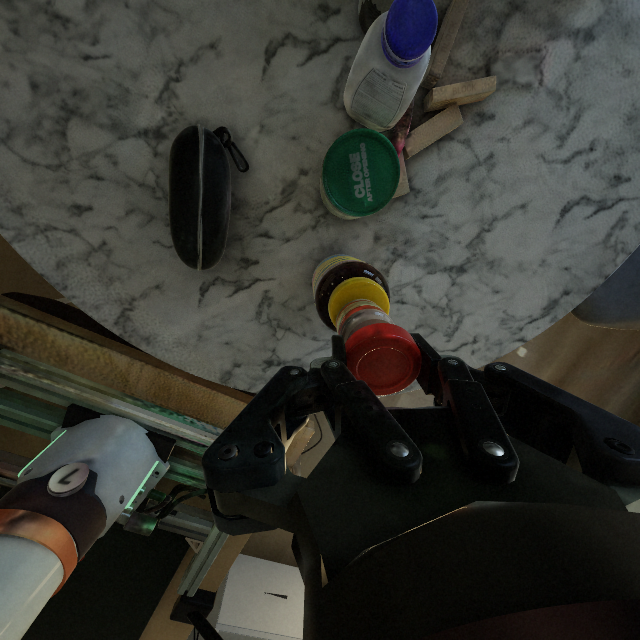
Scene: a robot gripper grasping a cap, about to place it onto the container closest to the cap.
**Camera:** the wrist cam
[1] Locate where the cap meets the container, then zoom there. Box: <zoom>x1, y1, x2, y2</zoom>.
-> <zoom>300, 270, 440, 410</zoom>
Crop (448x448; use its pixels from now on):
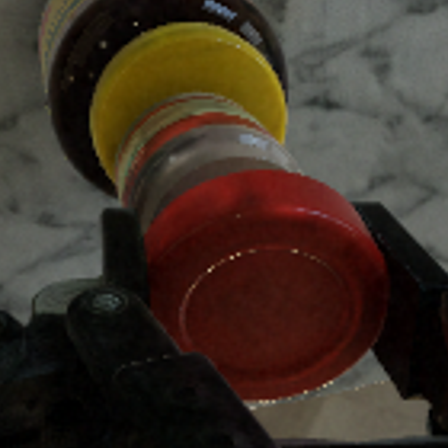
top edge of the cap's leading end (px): x=264, y=168
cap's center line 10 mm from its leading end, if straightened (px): x=266, y=292
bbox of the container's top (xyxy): [149, 157, 318, 315]
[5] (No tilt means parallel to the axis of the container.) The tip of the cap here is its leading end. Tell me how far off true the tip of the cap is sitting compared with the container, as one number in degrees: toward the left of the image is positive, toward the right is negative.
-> -4°
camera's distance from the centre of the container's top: 19.5 cm
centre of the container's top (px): x=233, y=238
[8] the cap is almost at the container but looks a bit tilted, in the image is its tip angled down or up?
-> its tip is angled up.
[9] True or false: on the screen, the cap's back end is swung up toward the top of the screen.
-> False
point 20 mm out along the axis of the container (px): x=257, y=277
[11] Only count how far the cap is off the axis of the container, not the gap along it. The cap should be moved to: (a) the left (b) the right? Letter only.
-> b
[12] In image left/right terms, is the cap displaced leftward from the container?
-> Yes
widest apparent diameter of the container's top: 175 px
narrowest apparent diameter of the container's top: 155 px
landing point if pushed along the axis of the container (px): x=212, y=206
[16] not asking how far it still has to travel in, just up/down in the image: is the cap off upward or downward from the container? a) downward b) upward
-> b
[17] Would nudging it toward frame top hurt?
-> Yes
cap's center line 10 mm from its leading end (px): x=260, y=303
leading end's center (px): x=251, y=268
